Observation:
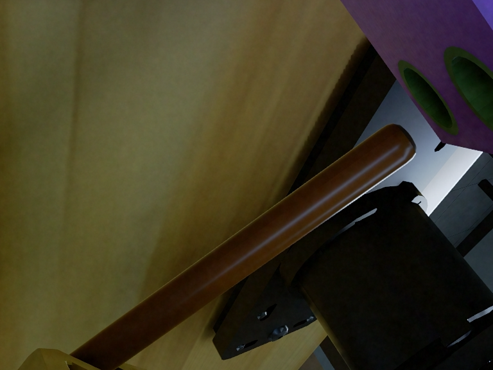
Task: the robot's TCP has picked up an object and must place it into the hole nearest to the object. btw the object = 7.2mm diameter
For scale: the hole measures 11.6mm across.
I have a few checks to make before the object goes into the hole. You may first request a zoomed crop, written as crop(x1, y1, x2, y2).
crop(233, 30, 493, 290)
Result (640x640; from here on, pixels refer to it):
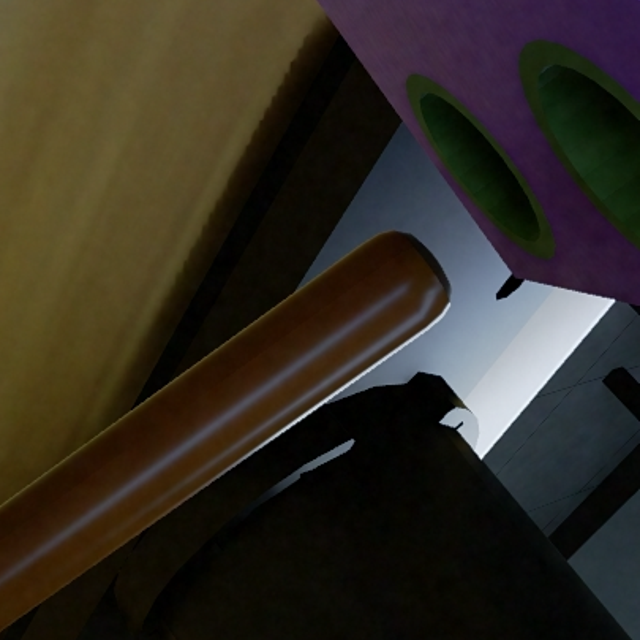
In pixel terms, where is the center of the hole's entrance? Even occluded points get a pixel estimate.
(478, 167)
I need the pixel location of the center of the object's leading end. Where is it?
(433, 259)
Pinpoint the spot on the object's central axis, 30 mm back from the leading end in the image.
(74, 515)
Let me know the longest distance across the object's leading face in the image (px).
101 px
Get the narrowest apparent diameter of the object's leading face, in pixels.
17 px
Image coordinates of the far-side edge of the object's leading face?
(425, 263)
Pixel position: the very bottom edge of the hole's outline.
(536, 241)
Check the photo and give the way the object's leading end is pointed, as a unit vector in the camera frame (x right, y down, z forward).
[0.80, -0.59, -0.11]
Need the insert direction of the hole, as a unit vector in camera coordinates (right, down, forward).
[0.79, -0.60, -0.10]
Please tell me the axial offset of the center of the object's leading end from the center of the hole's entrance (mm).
4.6 mm
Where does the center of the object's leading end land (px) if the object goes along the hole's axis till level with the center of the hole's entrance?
(490, 217)
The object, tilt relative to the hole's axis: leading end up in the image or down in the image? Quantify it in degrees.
down, 1°
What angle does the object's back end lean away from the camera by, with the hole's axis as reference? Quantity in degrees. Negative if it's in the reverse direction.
0
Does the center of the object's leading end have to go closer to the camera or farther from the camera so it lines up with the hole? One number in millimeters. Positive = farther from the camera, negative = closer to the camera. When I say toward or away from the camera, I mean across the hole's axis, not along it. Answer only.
-5.7
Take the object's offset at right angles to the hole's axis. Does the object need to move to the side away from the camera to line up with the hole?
No
